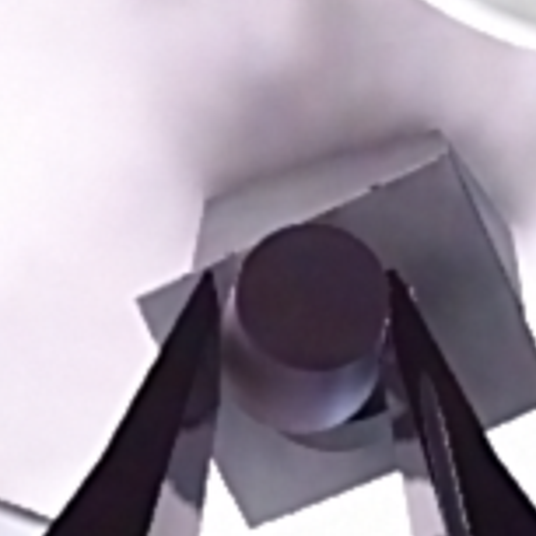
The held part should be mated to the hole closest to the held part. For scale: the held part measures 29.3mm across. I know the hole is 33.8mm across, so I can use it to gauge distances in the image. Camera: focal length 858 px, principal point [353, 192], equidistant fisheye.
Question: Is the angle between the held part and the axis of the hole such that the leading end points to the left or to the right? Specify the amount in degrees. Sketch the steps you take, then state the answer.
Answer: Leading end at [298, 350]
30 mm back along its center line: [310, 303]
If it were straight, that would be at [270, 390]
The difference has a component of 38.1 px to the right
At about 6.99 px/mm, that's 38.1 / 6.99 = 5.5 mm
Its tail end leans asin(5.5 / 30) = 11° that way, so its leading end points to the left
Answer: left, 11°
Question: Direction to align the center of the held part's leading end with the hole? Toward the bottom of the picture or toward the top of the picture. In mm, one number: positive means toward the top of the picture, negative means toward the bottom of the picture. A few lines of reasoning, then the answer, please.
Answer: Leading end at [298, 350], hole at [332, 364]
Gap along the axis ≈ 7.3 mm
Pushed straight in, it lands at [304, 342]
Its miss has a component of 21.2 px toward the top of the picture
Scale that way ≈ 5.31 px/mm
Offset = 21.2 / 5.31 = 4.0 mm
Answer: -4.0
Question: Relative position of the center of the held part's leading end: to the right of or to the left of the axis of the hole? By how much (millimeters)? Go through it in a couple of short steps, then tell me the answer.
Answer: Leading end at [298, 350], hole at [332, 364]
Gap along the axis ≈ 7.3 mm
Pushed straight in, it lands at [304, 342]
Its miss has a component of 28.2 px to the left
Scale that way ≈ 5.42 px/mm
Offset = 28.2 / 5.42 = 5.2 mm
Answer: left, 5.2 mm
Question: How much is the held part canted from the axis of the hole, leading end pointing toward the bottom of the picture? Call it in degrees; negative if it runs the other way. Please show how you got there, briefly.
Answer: Leading end at [298, 350]
30 mm back along its center line: [310, 303]
If it were straight, that would be at [270, 390]
The difference has a component of 83.7 px toward the top of the picture
At about 6.91 px/mm, that's 83.7 / 6.91 = 12.1 mm
Its tail end leans asin(12.1 / 30) = 24° that way, so its leading end points toward the bottom of the picture
Answer: 24
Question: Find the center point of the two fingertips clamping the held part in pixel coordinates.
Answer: [300, 289]
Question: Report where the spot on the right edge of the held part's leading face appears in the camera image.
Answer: [381, 355]
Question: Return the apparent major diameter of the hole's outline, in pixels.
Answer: 183 px
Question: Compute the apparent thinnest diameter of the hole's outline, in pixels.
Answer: 176 px
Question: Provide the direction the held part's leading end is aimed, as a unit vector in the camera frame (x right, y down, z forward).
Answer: [-0.12, 0.40, 0.91]
